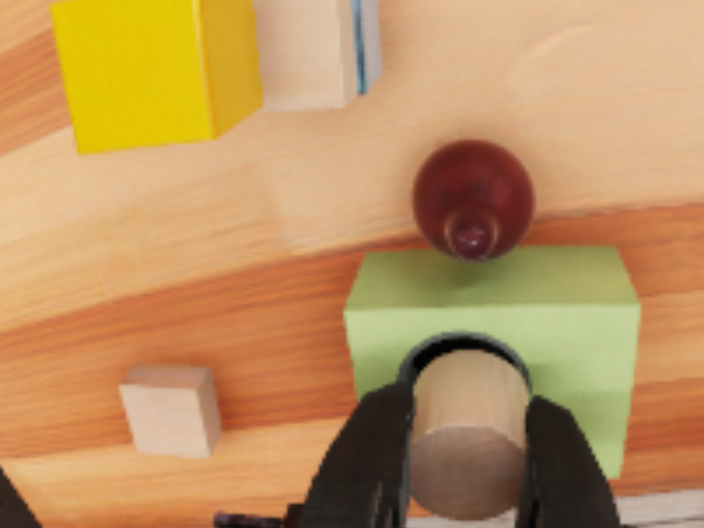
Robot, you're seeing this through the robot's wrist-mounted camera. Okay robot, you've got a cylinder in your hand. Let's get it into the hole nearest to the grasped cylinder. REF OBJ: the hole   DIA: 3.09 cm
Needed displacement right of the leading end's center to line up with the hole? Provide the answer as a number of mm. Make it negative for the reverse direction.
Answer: -2.0
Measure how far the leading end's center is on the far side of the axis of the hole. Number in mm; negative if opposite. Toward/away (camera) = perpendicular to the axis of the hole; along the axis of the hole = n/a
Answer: 1.9
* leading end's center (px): (470, 398)
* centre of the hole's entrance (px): (463, 389)
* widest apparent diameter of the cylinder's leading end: 114 px
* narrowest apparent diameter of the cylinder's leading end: 93 px
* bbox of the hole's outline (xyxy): [403, 336, 524, 437]
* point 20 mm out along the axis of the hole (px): (459, 438)
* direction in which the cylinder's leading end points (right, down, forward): [0.16, -0.62, 0.77]
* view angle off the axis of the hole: 35°
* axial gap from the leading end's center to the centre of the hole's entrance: 0.9 mm
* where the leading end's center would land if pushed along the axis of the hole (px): (470, 396)
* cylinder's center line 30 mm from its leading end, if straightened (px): (465, 476)
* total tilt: 0°
